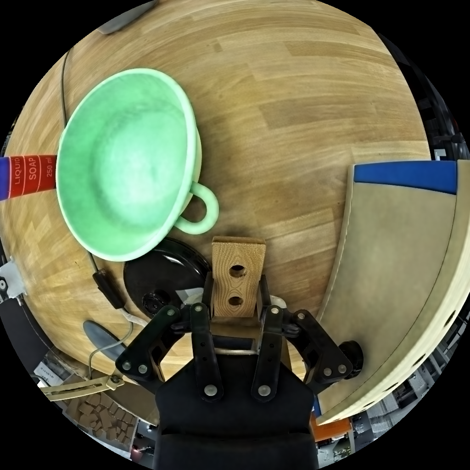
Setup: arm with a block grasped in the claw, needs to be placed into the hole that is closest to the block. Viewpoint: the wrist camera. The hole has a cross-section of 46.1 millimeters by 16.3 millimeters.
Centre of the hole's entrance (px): (231, 343)
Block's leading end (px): (233, 313)
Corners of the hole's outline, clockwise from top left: (212, 335), (252, 339), (252, 350), (209, 346)
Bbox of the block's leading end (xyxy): [214, 308, 252, 317]
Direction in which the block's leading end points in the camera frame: [-0.05, 0.89, 0.45]
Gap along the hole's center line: 30.4 mm
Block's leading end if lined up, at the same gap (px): (232, 325)
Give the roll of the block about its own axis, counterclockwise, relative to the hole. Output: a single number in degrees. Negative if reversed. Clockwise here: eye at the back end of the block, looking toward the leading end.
5
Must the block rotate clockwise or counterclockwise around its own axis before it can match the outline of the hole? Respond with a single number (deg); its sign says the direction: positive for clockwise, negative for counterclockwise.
5
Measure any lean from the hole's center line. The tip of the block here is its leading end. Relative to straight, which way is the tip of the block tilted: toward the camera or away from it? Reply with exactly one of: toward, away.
away
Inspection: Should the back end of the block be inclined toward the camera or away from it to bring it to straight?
The back end should be inclined 10° away from the camera.
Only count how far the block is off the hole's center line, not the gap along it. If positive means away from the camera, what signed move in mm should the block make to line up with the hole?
-17.5 mm
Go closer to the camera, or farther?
Closer.
